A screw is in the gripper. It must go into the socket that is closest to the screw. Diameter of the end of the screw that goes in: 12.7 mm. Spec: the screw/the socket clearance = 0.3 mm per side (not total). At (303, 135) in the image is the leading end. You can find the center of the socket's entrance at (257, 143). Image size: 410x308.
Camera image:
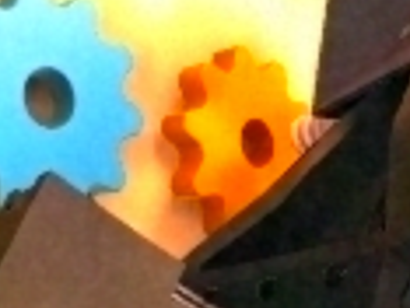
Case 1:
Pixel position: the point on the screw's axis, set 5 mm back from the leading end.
(316, 131)

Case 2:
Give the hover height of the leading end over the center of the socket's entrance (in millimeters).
16.1

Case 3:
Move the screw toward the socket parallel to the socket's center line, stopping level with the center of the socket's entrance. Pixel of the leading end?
(257, 143)

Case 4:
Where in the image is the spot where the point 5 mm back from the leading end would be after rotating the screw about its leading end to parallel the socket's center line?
(318, 132)

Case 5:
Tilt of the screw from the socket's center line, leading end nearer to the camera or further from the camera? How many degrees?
8° further

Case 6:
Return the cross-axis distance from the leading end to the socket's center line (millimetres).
0.2
